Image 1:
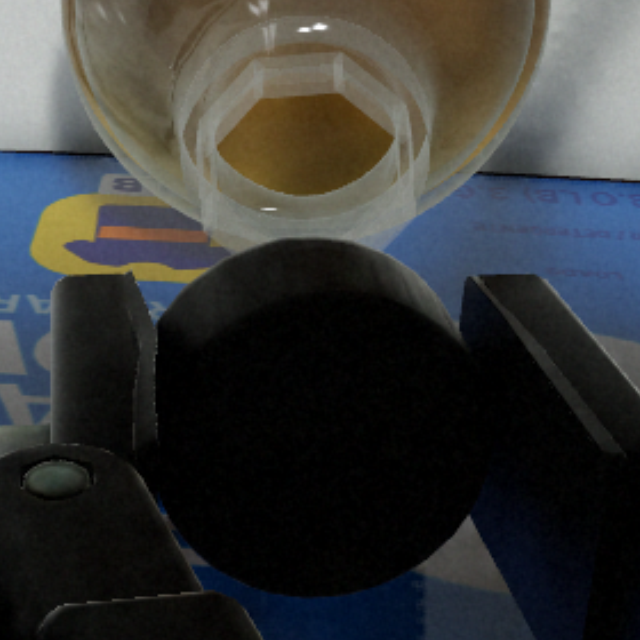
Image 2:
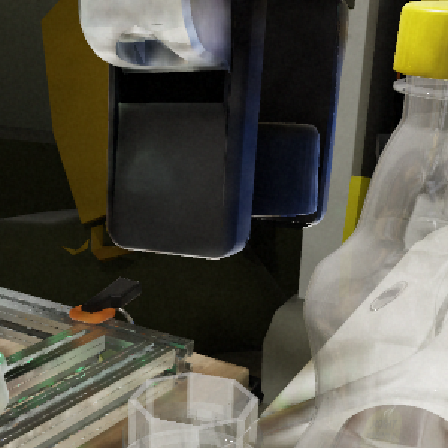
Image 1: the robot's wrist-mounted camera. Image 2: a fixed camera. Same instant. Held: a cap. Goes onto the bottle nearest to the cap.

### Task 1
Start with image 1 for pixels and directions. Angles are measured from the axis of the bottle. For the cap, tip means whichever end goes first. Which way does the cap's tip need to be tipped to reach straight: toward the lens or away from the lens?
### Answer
Toward the lens, by 3°.

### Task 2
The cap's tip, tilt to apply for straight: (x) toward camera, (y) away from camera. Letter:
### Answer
x

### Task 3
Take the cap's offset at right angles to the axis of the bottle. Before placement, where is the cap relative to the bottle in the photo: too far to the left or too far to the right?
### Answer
It's too far to the left.

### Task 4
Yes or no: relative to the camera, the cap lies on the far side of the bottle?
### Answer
Yes

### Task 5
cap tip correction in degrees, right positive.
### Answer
10

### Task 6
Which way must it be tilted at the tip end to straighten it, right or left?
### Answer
right

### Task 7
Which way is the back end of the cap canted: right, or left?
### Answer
It's canted right.
